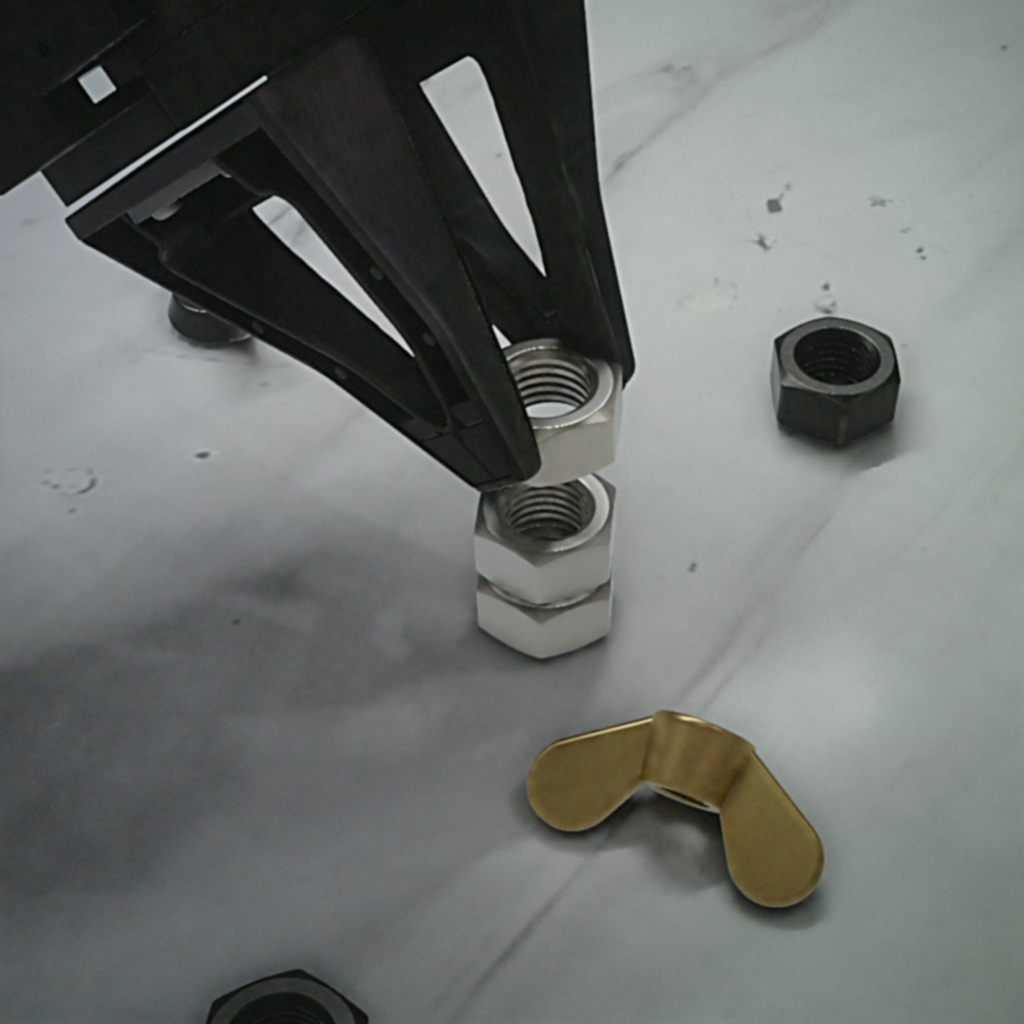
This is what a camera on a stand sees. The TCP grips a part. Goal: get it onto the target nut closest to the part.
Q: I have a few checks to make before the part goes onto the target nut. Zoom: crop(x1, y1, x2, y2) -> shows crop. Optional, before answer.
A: crop(420, 350, 730, 660)
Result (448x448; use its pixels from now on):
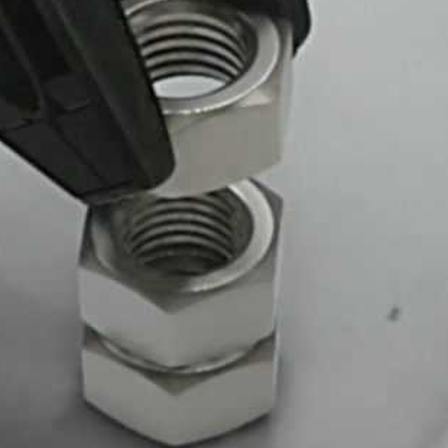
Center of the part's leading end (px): [186, 125]
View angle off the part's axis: 47°
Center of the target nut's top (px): [183, 223]

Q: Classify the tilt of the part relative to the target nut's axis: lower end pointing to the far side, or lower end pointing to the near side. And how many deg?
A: Near side, 1°
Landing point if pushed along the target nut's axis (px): [186, 223]
